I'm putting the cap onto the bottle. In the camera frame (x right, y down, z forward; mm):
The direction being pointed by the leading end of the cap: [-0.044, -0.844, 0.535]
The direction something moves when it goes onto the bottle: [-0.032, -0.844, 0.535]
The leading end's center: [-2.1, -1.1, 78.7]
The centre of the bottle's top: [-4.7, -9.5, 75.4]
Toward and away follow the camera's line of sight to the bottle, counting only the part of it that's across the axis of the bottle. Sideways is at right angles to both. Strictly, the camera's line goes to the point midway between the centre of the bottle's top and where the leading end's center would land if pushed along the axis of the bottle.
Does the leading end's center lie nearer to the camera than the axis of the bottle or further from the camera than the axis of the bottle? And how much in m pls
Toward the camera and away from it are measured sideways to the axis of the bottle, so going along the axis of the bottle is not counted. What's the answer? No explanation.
Further, 0.0072 m
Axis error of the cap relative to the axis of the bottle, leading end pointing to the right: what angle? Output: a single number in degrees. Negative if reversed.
-1
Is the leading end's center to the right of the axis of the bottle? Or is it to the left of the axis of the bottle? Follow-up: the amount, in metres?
Right, 0.0027 m
